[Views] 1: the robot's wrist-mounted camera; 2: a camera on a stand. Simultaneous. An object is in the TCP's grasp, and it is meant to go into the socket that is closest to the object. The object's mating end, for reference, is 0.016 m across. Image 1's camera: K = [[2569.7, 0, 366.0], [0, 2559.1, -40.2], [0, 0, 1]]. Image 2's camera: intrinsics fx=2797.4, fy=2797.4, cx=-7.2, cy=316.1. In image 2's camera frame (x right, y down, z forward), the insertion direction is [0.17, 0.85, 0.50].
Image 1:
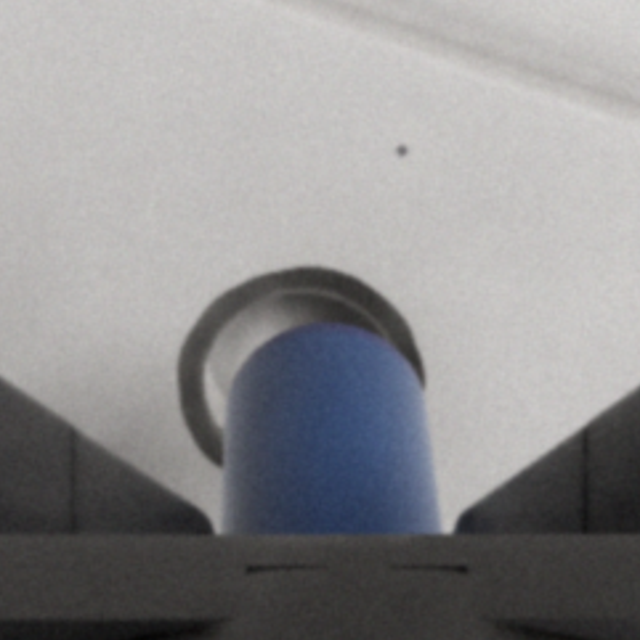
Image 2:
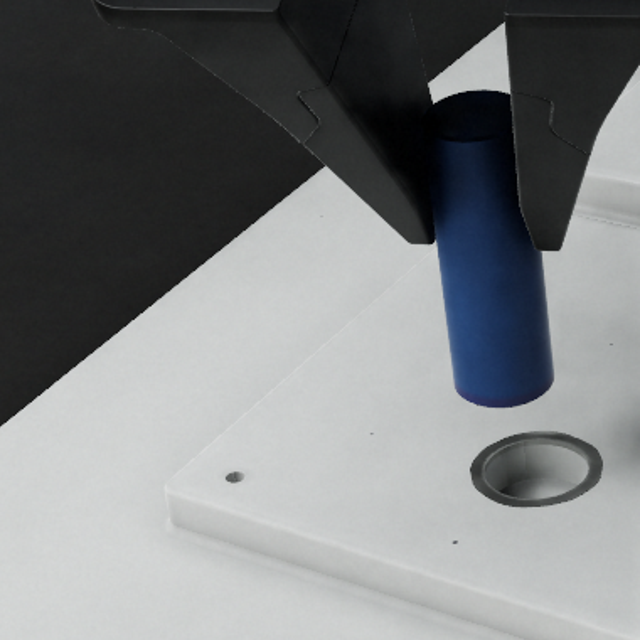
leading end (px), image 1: [326, 413]
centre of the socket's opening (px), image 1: [300, 382]
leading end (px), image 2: [504, 381]
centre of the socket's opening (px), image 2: [536, 469]
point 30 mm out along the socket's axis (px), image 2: [521, 316]
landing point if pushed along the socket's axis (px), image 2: [515, 494]
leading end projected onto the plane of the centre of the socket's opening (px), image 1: [322, 304]
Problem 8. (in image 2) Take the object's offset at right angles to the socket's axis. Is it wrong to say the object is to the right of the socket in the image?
Yes
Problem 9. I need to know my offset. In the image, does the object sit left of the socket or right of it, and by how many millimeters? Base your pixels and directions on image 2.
Left of it, 3.8 mm
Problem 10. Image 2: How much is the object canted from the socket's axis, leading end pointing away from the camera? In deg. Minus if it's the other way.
1
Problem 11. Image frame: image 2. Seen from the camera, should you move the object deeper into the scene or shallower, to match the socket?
Deeper
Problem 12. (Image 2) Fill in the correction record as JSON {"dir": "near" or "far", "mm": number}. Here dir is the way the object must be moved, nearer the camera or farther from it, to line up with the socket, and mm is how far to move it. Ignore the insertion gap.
{"dir": "far", "mm": 6.7}
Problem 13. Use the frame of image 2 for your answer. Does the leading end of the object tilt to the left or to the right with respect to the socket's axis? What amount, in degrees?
0 degrees
